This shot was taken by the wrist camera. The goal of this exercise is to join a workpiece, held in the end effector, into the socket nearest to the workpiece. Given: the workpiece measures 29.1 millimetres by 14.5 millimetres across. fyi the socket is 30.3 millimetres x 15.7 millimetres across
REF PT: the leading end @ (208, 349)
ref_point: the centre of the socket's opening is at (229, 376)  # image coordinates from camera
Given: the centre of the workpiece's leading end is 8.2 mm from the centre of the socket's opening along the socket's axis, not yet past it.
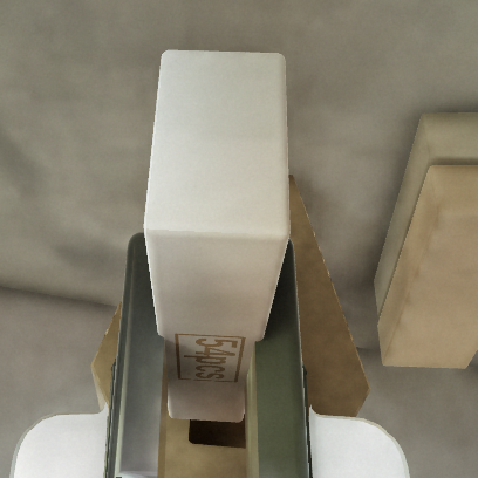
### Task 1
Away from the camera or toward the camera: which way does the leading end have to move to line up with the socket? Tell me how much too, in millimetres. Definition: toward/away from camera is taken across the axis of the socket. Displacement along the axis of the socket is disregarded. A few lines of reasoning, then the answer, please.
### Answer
Leading end at (208, 349), socket at (229, 376)
Gap along the axis ≈ 8.2 mm
Pushed straight in, it lands at (206, 366)
Its miss has a component of 5.3 px away from the camera
Scale that way ≈ 4.32 px/mm
Offset = 5.3 / 4.32 = 1.2 mm
Final answer: 1.2 mm toward
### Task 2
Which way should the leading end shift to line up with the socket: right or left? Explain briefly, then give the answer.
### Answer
Leading end at (208, 349), socket at (229, 376)
Gap along the axis ≈ 8.2 mm
Pushed straight in, it lands at (206, 366)
Its miss has a component of 24.1 px left
Scale that way ≈ 4.67 px/mm
Offset = 24.1 / 4.67 = 5.2 mm
Final answer: right
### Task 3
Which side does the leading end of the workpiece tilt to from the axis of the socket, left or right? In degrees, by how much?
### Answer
1 deg right
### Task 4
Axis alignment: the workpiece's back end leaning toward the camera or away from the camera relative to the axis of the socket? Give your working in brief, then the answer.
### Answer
Leading end at (208, 349)
50 mm back along its center line: (214, 231)
If it were straight, that would be at (225, 194)
The difference has a component of 36.1 px toward the camera
At about 5.49 px/mm, that's 36.1 / 5.49 = 6.6 mm
Its back end leans asin(6.6 / 50) = 8° that way, so its leading end points away from the camera
Final answer: toward
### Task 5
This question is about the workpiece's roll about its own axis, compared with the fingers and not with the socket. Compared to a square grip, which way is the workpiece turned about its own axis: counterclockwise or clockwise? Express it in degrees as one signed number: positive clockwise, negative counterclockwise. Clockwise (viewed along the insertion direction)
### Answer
+2
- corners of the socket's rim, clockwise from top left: (197, 311), (266, 316), (266, 450), (187, 443)
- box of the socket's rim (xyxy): [187, 311, 266, 450]
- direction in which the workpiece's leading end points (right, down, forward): [0.03, 0.50, 0.86]
